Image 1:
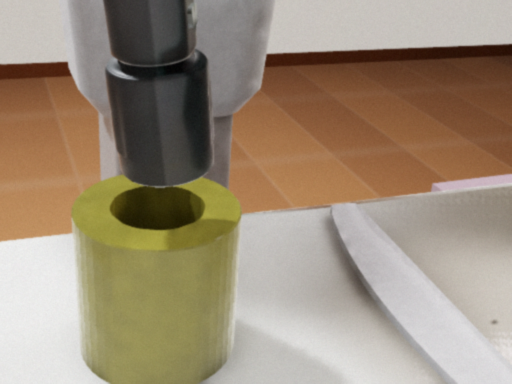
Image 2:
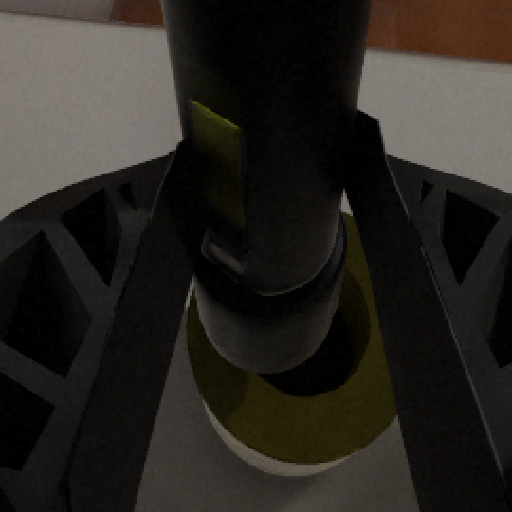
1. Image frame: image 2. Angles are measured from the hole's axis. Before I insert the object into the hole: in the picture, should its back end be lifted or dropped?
Dropped
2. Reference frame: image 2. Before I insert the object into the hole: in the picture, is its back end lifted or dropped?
Lifted
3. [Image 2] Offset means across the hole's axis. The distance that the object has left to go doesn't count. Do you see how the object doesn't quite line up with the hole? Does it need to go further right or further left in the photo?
It needs to go further right.
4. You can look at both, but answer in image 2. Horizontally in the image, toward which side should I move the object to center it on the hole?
The right.
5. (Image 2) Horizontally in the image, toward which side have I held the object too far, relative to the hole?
The left.
